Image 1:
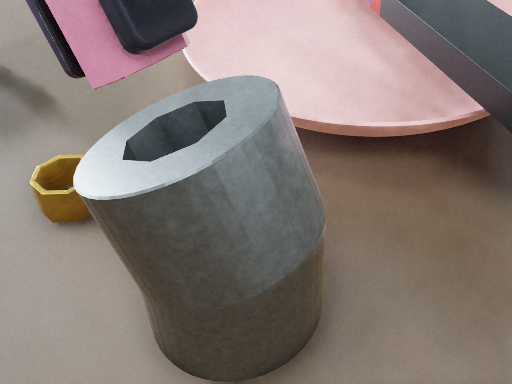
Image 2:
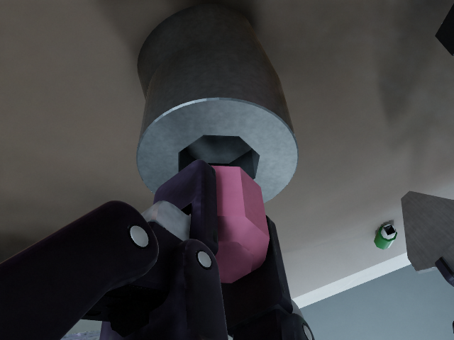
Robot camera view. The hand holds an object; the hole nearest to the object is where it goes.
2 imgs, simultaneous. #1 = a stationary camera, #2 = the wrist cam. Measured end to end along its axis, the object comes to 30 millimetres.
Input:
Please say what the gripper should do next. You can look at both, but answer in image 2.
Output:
Swing the object's back end 10° farther from the camera, pivoting on its leading end. Shift the object 3.2 mm farther from the camera. Then push it straight in.
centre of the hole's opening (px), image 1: (174, 129)
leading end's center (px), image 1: (143, 65)
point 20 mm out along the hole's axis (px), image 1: (142, 66)
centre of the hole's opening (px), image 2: (218, 166)
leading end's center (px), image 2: (219, 197)
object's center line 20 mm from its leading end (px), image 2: (221, 238)
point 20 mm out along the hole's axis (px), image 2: (220, 204)
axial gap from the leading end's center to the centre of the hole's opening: 19.3 mm
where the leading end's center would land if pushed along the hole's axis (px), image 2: (218, 160)
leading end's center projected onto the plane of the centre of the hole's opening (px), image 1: (173, 125)
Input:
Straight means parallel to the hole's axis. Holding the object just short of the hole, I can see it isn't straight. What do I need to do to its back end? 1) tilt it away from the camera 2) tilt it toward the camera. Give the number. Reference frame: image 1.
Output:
2
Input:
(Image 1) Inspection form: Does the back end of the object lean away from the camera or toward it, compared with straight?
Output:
The back end leans 10° away from the camera.
